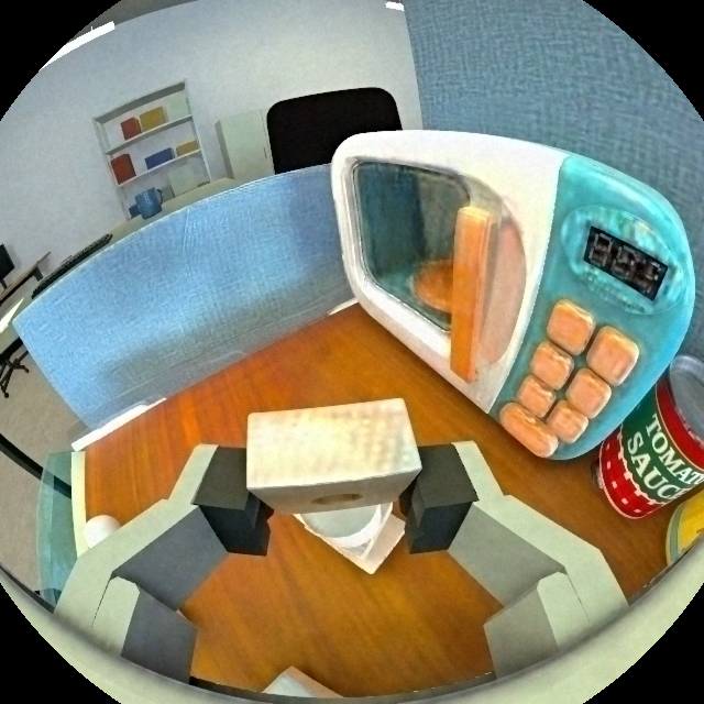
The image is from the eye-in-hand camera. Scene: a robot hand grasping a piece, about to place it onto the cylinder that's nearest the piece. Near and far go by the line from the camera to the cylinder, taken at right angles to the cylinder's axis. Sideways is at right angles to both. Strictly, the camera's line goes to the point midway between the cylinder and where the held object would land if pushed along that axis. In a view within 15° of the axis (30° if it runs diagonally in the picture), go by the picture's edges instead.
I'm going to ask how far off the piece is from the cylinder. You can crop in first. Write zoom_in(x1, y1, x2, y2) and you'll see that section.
zoom_in(220, 380, 460, 620)
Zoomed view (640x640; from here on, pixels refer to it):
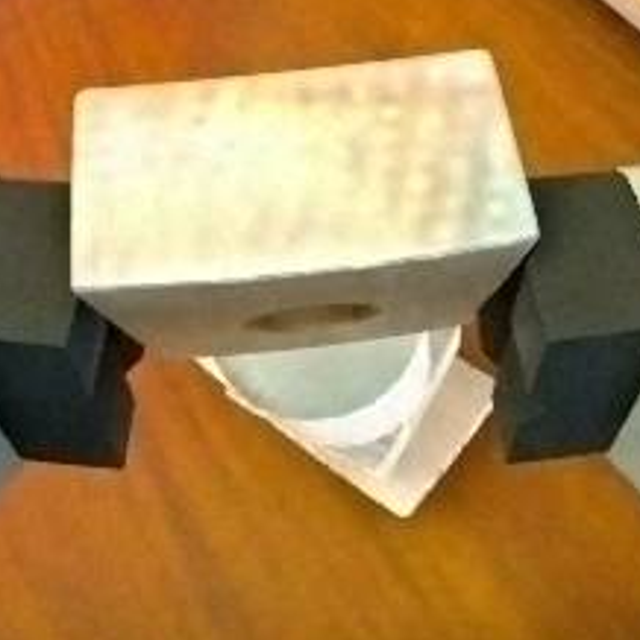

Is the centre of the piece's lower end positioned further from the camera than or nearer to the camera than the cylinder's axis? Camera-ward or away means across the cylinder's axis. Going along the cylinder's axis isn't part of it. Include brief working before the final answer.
Bottom at (306, 277), cylinder at (313, 316)
Gap along the axis ≈ 28.2 mm
Pushed straight on, it lands at (342, 343)
Its miss has a component of 37.7 px nearer to the camera
Scale that way ≈ 7.16 px/mm
Offset = 37.7 / 7.16 = 5.3 mm
Answer: nearer

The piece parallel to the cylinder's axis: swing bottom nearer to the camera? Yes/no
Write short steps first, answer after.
Bottom at (306, 277)
20 mm back along its center line: (298, 211)
If it were straight, that would be at (262, 192)
The difference has a component of 32.0 px nearer to the camera
At about 11.93 px/mm, that's 32.0 / 11.93 = 2.7 mm
Its top leans asin(2.7 / 20) = 8° that way, so its bottom points further from the camera
Answer: yes

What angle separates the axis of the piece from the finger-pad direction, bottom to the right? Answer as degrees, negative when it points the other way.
0

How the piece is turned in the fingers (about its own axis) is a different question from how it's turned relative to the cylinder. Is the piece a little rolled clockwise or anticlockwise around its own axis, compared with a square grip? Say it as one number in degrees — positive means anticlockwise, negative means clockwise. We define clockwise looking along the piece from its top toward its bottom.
6
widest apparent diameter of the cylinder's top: 220 px
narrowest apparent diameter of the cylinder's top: 201 px
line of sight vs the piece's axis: 14 degrees
